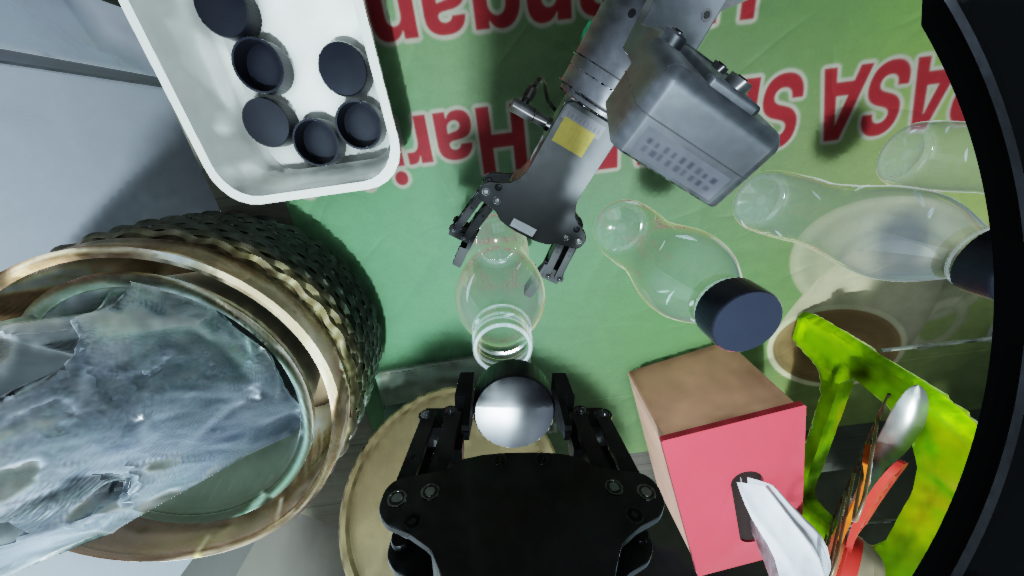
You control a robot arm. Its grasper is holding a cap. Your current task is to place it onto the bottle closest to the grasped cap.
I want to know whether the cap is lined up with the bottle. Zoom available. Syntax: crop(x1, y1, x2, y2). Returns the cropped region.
crop(400, 320, 580, 500)
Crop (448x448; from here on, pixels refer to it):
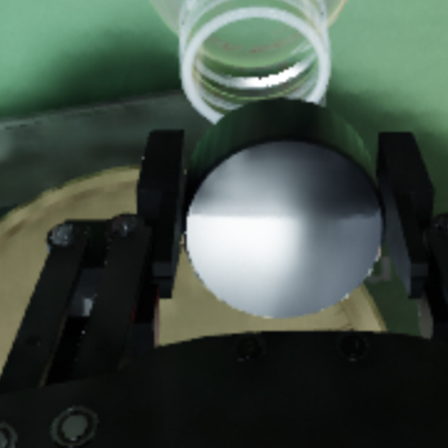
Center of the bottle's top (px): x=256, y=74
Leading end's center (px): x=280, y=184
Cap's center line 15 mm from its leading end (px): x=283, y=223
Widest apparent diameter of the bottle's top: 149 px
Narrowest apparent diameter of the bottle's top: 123 px
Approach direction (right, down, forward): [-0.06, -0.42, 0.91]
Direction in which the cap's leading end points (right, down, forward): [-0.05, -0.21, 0.98]

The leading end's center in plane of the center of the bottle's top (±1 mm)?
No
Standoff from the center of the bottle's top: 16.6 mm
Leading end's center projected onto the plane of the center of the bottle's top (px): x=276, y=134

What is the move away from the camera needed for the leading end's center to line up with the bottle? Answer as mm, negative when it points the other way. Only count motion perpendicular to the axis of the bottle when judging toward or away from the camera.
-17.1

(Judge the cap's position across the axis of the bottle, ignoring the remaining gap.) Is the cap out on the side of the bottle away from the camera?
Yes

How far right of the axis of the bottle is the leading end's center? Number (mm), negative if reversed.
3.6

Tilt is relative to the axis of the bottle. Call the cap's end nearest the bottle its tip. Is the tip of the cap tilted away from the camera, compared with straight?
Yes
